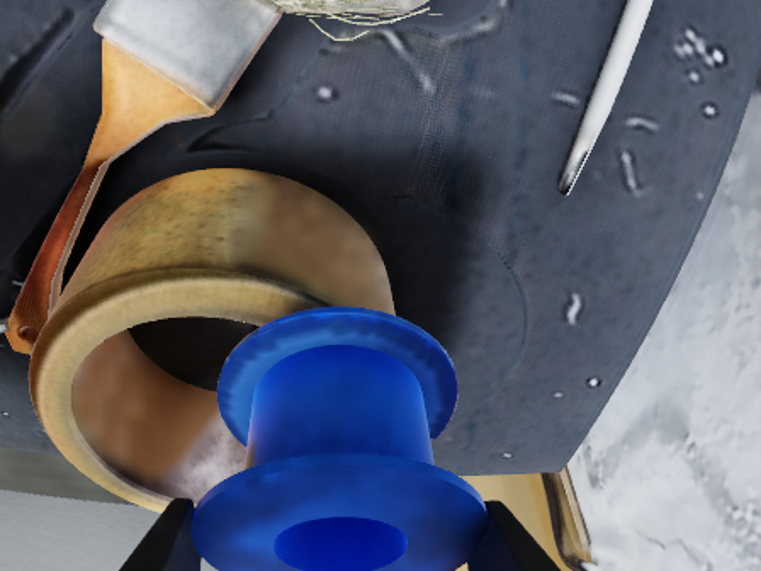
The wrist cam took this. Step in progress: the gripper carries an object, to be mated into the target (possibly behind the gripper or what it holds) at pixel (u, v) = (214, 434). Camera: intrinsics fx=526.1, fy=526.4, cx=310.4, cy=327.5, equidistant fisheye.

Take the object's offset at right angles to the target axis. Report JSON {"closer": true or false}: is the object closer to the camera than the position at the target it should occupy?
{"closer": true}
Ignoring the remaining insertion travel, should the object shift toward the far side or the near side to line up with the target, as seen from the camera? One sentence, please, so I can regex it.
It should shift toward the far side.
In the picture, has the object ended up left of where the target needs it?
No
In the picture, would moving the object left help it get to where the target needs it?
Yes
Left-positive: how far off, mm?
-28.3 mm
